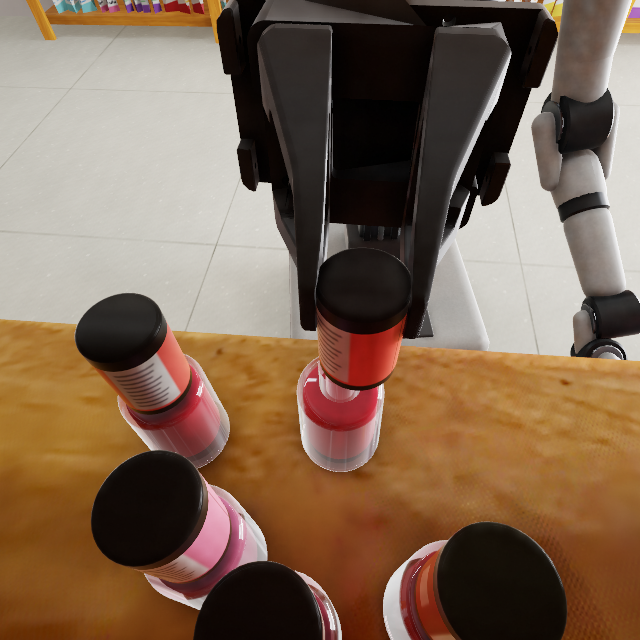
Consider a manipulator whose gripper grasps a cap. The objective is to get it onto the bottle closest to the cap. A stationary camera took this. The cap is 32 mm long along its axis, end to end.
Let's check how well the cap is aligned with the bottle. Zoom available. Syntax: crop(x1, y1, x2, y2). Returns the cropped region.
crop(280, 280, 430, 430)
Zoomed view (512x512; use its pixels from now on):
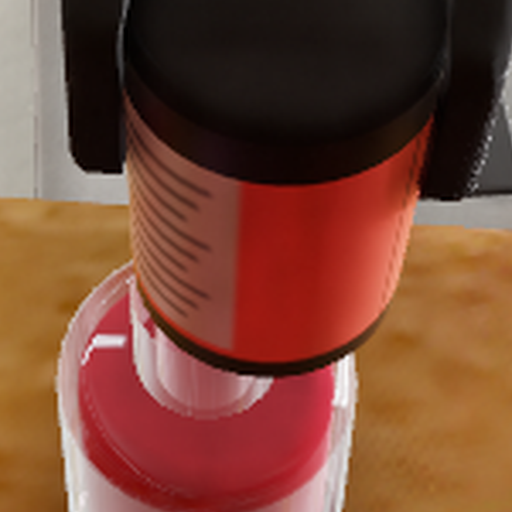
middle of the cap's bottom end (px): (265, 259)
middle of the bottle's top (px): (207, 289)
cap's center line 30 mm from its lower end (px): (284, 17)
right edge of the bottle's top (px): (285, 292)
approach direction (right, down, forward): [0.03, 0.59, 0.81]
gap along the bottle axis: 5.1 mm
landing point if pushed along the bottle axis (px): (262, 291)
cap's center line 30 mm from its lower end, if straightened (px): (281, 21)
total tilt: 1 degree
